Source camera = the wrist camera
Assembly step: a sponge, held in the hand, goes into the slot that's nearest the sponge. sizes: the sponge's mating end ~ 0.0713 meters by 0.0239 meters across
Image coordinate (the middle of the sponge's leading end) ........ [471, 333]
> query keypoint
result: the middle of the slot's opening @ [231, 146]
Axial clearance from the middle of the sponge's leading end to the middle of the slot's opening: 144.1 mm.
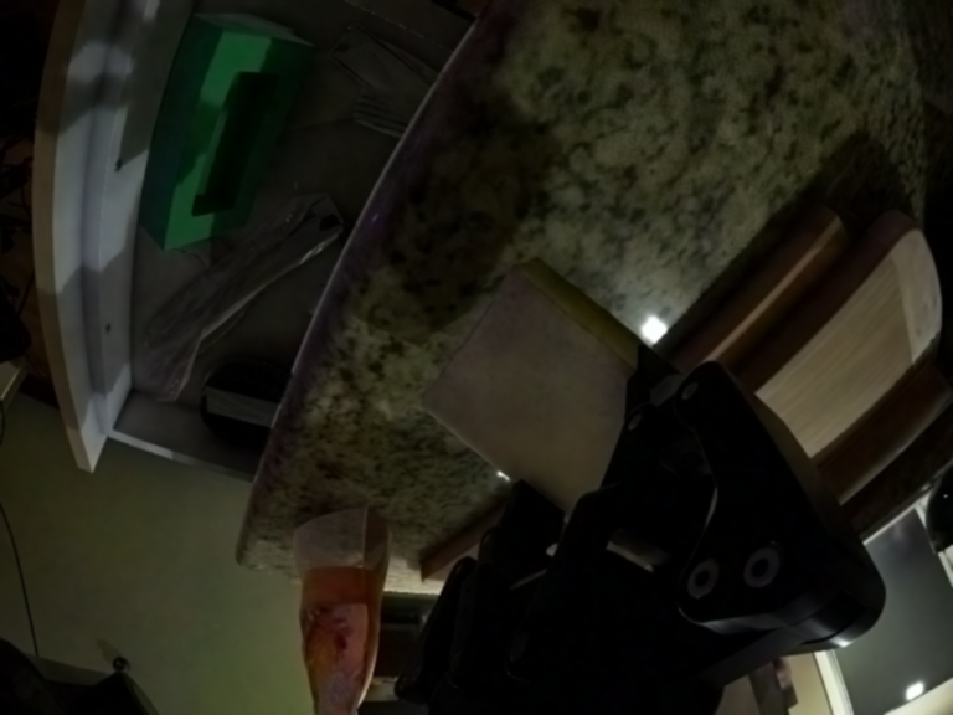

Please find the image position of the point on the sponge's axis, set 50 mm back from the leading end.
[579, 421]
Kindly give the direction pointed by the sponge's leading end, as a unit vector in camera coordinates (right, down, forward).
[-0.77, -0.63, 0.09]
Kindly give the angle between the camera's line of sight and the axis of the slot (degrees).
46.1 degrees
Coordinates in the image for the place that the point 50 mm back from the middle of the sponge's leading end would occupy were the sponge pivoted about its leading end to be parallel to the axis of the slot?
[577, 420]
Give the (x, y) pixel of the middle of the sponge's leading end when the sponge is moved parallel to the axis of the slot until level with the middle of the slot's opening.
[228, 139]
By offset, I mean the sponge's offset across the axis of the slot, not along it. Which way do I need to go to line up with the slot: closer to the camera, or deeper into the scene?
Deeper into the scene.
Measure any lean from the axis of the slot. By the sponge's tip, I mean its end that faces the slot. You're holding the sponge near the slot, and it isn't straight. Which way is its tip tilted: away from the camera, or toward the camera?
away
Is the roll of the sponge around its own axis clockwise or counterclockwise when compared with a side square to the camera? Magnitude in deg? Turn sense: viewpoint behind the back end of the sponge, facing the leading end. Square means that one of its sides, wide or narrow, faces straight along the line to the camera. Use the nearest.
counterclockwise, 34.1 degrees
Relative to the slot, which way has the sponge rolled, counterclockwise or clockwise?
counterclockwise
